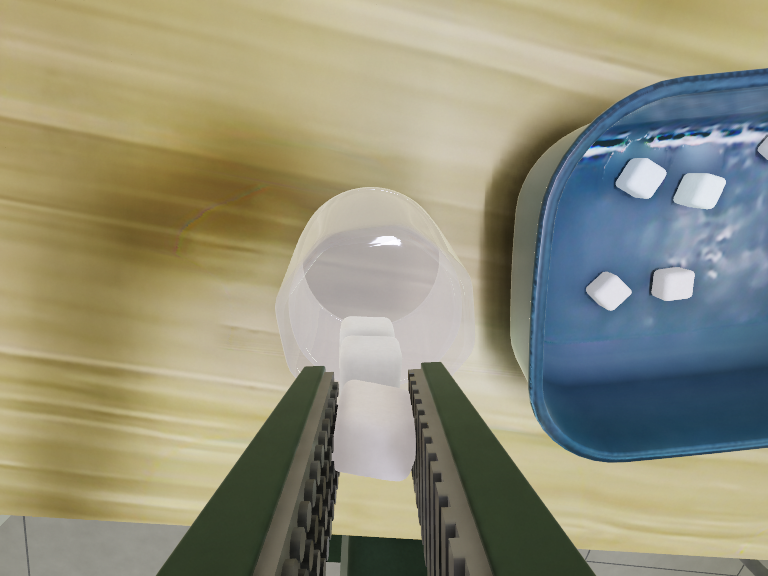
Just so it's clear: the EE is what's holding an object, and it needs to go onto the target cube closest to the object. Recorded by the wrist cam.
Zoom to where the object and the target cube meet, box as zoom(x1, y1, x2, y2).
zoom(250, 320, 430, 500)
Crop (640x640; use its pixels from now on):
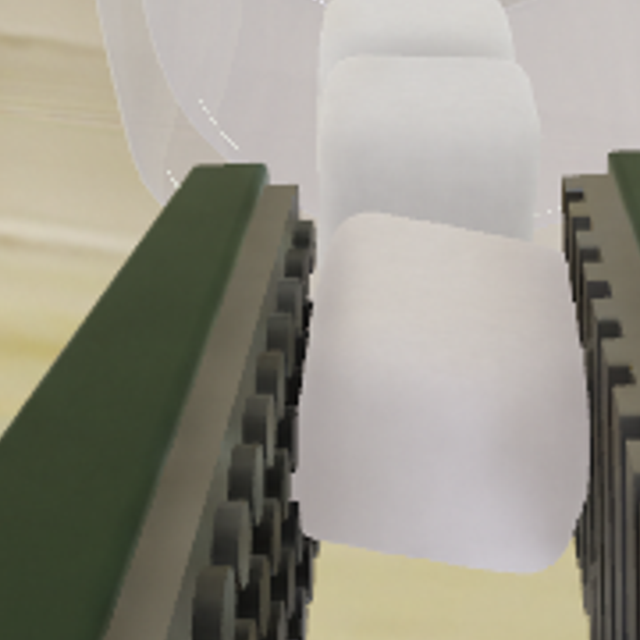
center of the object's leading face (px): (444, 301)
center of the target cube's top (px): (429, 220)
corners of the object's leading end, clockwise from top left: (343, 191), (588, 241), (539, 406), (302, 361)
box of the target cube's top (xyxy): [322, 122, 539, 312]
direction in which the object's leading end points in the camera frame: [-0.03, -0.27, 0.96]
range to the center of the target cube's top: 10.2 cm
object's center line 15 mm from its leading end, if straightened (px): (453, 470)
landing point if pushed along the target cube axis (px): (438, 194)

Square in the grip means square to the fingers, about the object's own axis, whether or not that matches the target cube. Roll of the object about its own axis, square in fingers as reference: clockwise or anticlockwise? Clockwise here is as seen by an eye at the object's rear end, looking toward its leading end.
clockwise

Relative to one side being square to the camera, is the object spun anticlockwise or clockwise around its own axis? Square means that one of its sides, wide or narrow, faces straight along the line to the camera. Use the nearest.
clockwise

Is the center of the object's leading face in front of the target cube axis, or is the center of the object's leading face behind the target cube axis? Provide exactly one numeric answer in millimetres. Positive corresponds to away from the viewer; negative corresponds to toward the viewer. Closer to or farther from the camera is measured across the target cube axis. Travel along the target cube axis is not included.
-2.1

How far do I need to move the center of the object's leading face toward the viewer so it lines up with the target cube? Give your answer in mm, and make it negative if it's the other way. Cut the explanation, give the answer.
-2.1

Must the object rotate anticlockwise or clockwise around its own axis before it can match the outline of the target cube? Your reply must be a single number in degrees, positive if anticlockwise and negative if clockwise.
10

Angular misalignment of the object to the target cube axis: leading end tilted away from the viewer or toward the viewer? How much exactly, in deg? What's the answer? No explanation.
away, 1°
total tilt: 2°
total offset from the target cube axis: 2.2 mm
